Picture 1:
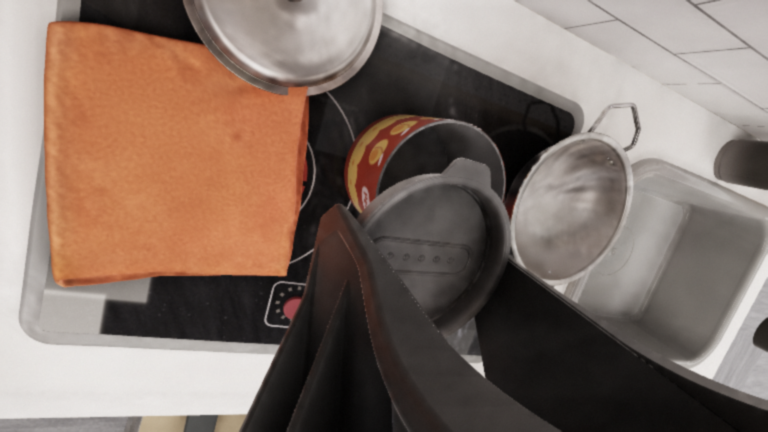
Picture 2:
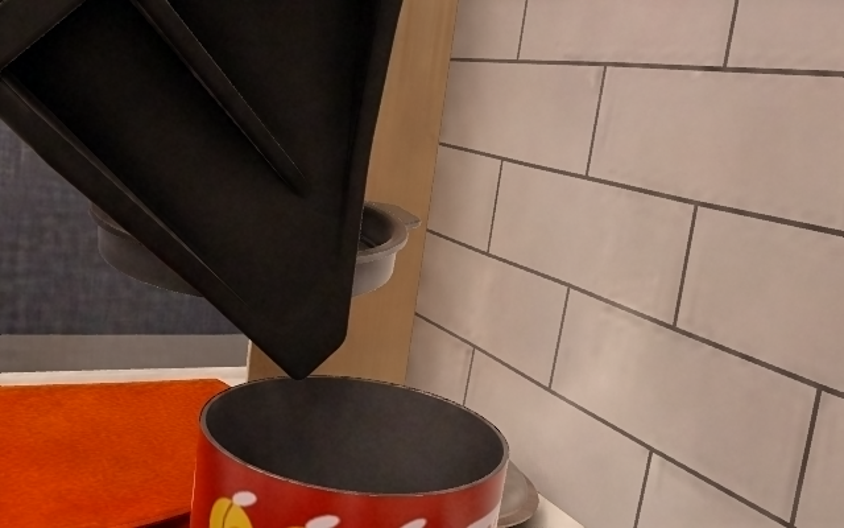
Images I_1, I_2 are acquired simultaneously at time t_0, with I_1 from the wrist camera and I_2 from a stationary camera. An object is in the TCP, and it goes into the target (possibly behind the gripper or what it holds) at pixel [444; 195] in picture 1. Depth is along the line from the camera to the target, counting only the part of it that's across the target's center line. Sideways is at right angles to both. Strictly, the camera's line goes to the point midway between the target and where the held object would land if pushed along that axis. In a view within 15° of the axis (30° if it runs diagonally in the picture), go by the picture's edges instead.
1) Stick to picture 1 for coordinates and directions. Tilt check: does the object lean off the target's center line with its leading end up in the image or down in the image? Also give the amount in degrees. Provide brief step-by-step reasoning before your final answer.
Leading end at (419, 256)
10 mm back along its center line: (434, 269)
If it were straight, that would be at (432, 267)
The difference has a component of 0.7 px down in the image
At about 2.99 px/mm, that's 0.7 / 2.99 = 0.2 mm
Its rear end leans asin(0.2 / 10) = 1° that way, so its leading end points up in the image
Final answer: Up, 1°
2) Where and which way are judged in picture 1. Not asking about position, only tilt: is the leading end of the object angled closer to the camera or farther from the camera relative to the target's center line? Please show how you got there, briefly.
If it were straight, the object would be seen about 35° from end-on
It's seen about 42° from end-on
Its rear end leans 42 - 35 = 7° farther from the camera, so its leading end points closer to the camera
Final answer: Closer
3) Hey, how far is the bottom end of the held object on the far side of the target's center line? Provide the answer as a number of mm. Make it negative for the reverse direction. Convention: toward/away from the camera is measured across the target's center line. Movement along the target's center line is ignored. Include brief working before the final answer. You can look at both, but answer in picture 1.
Picture 1: leading end at (419, 256), target at (444, 195)
Picture 2: leading end at (250, 255), target at (357, 425)
Let g be the gap along the axis, d the offset away from picture 1's camera, and s the offset downward in picture 1
s ≈ 25.4 mm
In picture 1 it looks 2.1 mm out along the axis: 0.54 g + 0.83 d - 0.12 s = 2.1
In picture 2 it looks 32.7 mm out along the axis: 0.93 g - 0.35 d - 0.06 s = 32.7
Solving: g = 31.4 mm, d = -14.3 mm
Final answer: -14.3
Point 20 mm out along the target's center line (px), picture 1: (469, 207)
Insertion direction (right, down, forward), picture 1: [-0.34, -0.29, 0.89]
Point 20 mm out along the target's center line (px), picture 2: (369, 334)
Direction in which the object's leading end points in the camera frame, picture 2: [-0.14, 0.95, 0.29]
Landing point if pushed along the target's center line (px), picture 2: (235, 394)
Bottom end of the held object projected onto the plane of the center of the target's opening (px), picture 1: (388, 227)
